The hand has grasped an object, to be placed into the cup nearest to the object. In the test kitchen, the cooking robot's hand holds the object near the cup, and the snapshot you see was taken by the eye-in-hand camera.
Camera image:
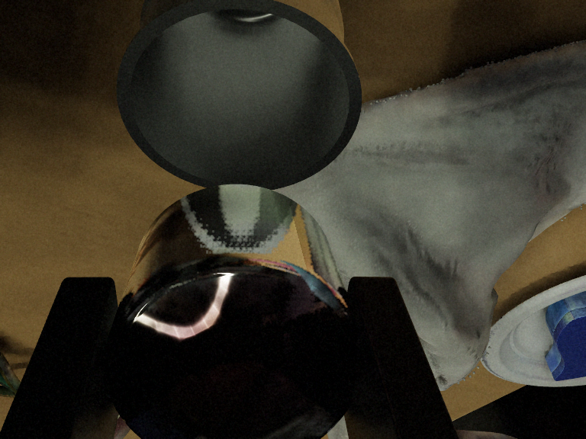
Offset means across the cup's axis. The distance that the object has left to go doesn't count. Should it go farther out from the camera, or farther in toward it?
Farther in toward the camera, 4 mm.
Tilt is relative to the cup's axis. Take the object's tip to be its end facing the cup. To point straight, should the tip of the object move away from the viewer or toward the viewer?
toward
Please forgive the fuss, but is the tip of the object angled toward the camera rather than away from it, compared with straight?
No
